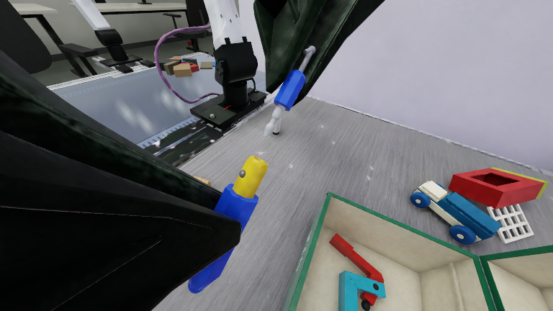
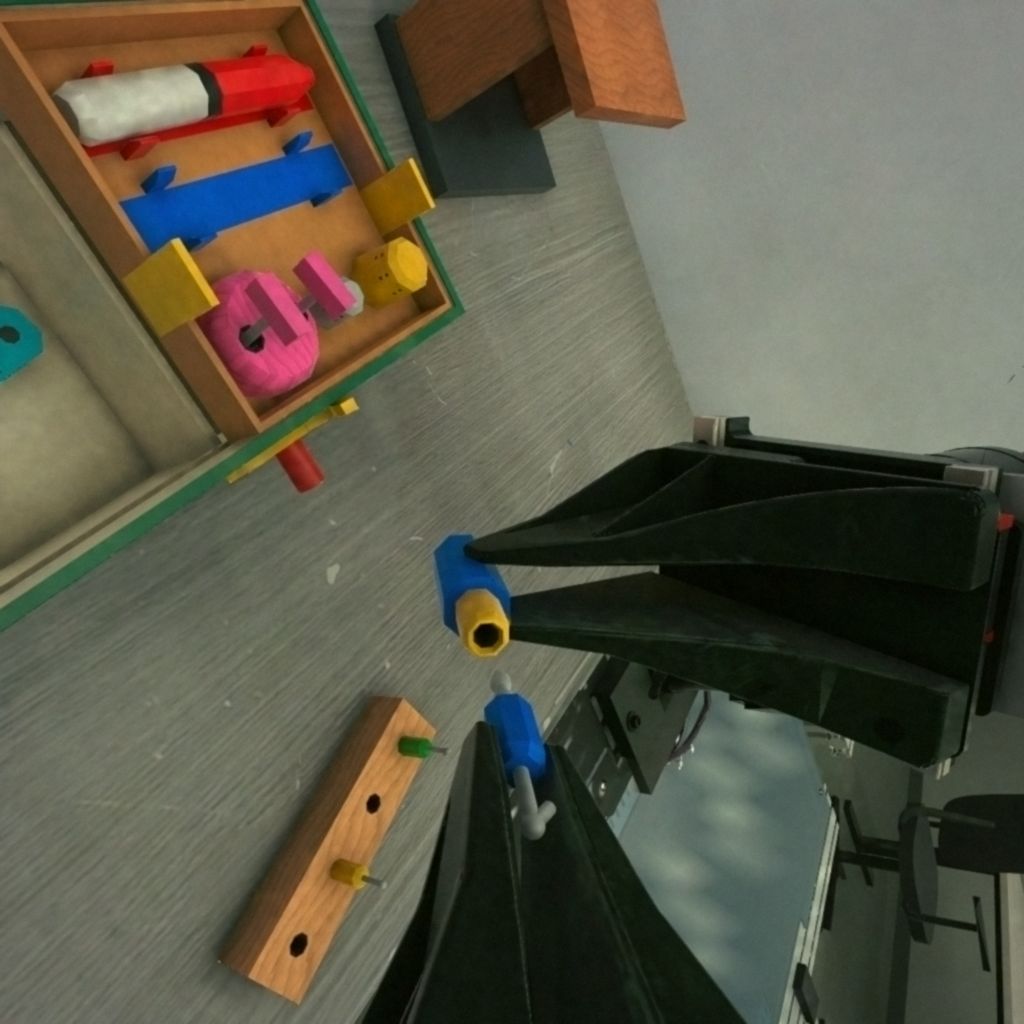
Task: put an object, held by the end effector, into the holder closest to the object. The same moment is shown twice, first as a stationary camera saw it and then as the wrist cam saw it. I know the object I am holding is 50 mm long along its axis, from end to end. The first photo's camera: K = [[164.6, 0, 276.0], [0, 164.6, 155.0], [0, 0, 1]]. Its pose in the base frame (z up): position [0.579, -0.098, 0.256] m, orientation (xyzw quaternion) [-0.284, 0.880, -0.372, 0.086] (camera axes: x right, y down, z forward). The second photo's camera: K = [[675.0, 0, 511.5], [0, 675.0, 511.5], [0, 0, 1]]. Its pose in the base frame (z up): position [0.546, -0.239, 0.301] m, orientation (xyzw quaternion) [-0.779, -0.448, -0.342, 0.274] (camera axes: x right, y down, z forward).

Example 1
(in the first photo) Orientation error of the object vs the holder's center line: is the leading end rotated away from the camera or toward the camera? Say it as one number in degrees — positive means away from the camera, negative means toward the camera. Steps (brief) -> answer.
If it were straight, the object would be seen about 92° from end-on
It's seen about 93° from end-on
Its tail end leans 93 - 92 = 1° away from the camera, so its leading end points toward the camera
Final answer: -1

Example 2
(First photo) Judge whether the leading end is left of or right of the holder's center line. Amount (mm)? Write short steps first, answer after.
Leading end at (265, 136), holder at (259, 160)
Gap along the axis ≈ 11.4 mm
Pushed straight in, it lands at (254, 157)
Its miss has a component of 5.5 px left
Scale that way ≈ 2.04 px/mm
Offset = 5.5 / 2.04 = 2.7 mm
Final answer: Left, 2.7 mm

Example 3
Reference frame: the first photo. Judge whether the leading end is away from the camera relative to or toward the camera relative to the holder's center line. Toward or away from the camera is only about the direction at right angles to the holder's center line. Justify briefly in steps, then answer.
The first photo: leading end at (265, 136), holder at (259, 160)
The second photo: leading end at (497, 672), holder at (486, 637)
Let g be the gap along the axis, d the offset away from the first photo's camera, and s the offset to the right in the first photo
s ≈ -2.7 mm
In the first photo it looks 11.5 mm out along the axis: 0.99 g + 0.1 d = 11.5
In the second photo it looks 0.4 mm across the axis (right is positive): -0.81 d - 0.58 s = 0.4
Solving: g = 11.5 mm, d = 1.4 mm
Final answer: Away
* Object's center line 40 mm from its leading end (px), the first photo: (303, 64)
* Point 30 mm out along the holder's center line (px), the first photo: (287, 105)
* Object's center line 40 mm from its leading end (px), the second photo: (524, 791)
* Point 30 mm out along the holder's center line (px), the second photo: (504, 706)
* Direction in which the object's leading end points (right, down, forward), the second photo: [-0.13, -0.24, 0.96]
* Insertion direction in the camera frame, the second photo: [-0.15, -0.25, 0.96]
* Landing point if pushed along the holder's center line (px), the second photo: (491, 649)

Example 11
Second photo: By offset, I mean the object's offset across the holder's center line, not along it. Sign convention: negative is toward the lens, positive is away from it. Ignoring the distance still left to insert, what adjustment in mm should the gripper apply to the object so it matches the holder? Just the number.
-3.1

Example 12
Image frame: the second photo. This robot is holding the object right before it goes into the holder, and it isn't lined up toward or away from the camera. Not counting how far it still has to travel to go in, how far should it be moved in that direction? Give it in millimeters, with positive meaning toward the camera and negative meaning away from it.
+3.1 mm
